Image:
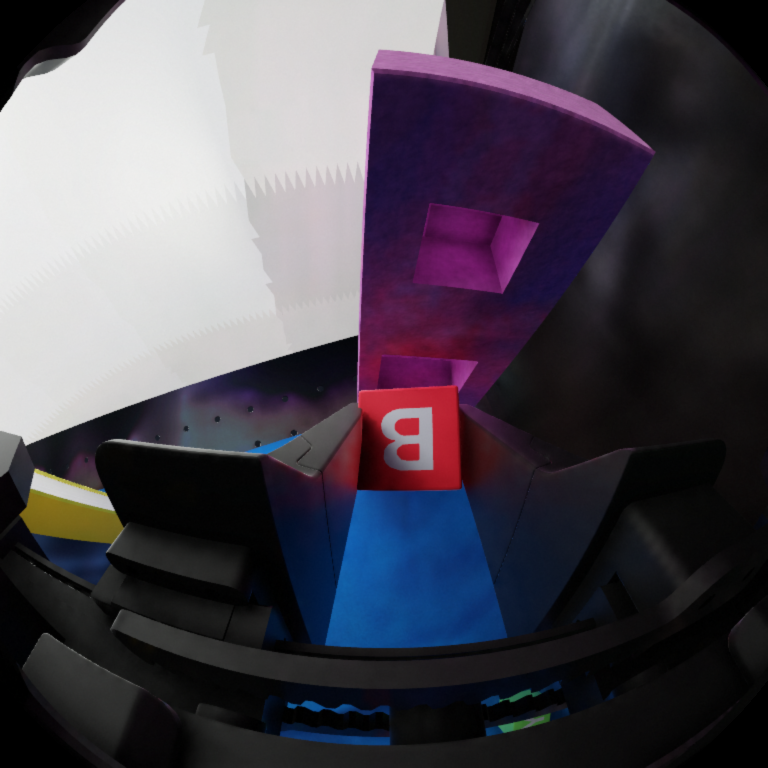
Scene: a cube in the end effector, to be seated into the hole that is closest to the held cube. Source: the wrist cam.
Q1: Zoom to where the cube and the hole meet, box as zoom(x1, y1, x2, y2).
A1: zoom(300, 280, 520, 500)
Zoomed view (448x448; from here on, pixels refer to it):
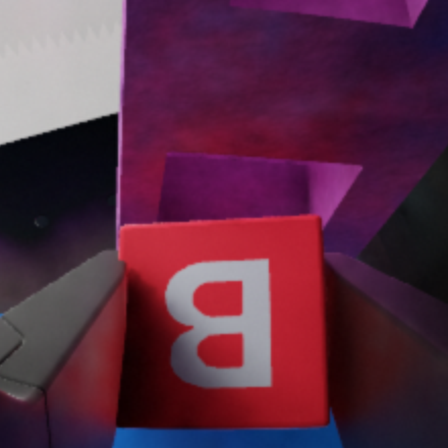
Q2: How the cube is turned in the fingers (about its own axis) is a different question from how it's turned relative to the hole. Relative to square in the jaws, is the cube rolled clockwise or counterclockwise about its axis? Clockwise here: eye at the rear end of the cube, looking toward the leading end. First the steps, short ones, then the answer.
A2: Across its leading end, its midline runs from (142,250) to (321,241)
Square in the fingers, that would run from (140,244) to (319,246)
So it's rolled about 13° counterclockwise
Final answer: counterclockwise
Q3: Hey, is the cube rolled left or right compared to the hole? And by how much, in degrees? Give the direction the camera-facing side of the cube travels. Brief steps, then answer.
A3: Across its leading end, its midline runs from (142,250) to (321,241)
Matched to the hole, that would run from (140,243) to (318,248)
So it's rolled about 16° left
Final answer: left, 16°
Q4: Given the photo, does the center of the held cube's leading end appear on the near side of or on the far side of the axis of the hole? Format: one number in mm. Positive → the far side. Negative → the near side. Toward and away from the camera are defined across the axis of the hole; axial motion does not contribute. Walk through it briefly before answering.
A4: Leading end at (230,245), hole at (249,203)
Gap along the axis ≈ 9.4 mm
Pushed straight in, it lands at (230,195)
Its miss has a component of 8.6 px to the near side
Scale that way ≈ 2.64 px/mm
Offset = 8.6 / 2.64 = 3.3 mm
Final answer: -3.3
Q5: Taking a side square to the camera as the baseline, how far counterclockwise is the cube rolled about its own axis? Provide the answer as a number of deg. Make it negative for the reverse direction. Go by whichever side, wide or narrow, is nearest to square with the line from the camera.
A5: 7
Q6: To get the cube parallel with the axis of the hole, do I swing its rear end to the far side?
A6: no
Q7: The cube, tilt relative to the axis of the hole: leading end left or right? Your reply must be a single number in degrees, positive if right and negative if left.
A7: 0
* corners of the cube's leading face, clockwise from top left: (118,223), (322,212), (321,263), (162,270)
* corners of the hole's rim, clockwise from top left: (166,151), (364,165), (312,243), (154,234)
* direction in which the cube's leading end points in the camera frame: [0.01, -0.95, 0.32]
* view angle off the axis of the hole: 63°
